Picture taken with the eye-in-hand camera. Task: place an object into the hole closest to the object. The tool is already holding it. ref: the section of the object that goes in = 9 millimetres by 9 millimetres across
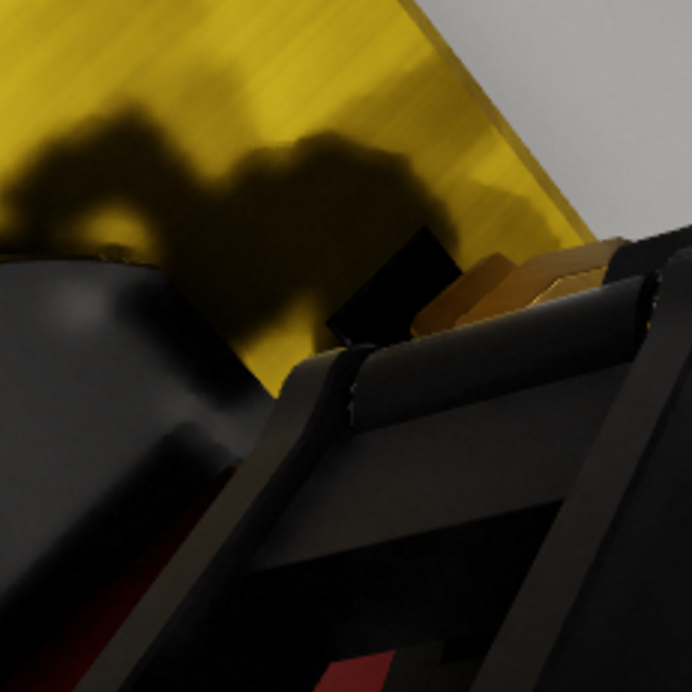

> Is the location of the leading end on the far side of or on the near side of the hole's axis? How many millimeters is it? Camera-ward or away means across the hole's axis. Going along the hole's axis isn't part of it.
Near side, 1.2 mm
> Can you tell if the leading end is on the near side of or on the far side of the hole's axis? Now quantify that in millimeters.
Near side, 1.2 mm
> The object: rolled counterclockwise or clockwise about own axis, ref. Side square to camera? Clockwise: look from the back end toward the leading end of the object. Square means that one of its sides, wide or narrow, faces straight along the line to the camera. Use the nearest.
Clockwise
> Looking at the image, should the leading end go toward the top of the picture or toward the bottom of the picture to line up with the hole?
Down
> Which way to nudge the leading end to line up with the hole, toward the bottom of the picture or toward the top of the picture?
Down
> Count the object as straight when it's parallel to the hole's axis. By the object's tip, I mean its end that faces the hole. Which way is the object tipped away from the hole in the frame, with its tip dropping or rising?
rising
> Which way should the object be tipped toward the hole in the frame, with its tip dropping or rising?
dropping
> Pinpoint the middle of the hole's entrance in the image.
(418, 326)
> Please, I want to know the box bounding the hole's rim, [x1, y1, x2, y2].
[333, 234, 500, 417]
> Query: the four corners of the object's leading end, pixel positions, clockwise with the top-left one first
(403, 317), (482, 248), (539, 321), (462, 389)
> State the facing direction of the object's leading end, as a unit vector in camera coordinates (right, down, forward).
[-0.42, -0.27, 0.87]
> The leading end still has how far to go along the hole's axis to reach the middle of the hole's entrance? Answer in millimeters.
11.8 mm
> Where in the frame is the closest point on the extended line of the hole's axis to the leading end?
(482, 338)
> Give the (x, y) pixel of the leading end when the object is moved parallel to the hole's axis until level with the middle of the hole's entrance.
(408, 308)
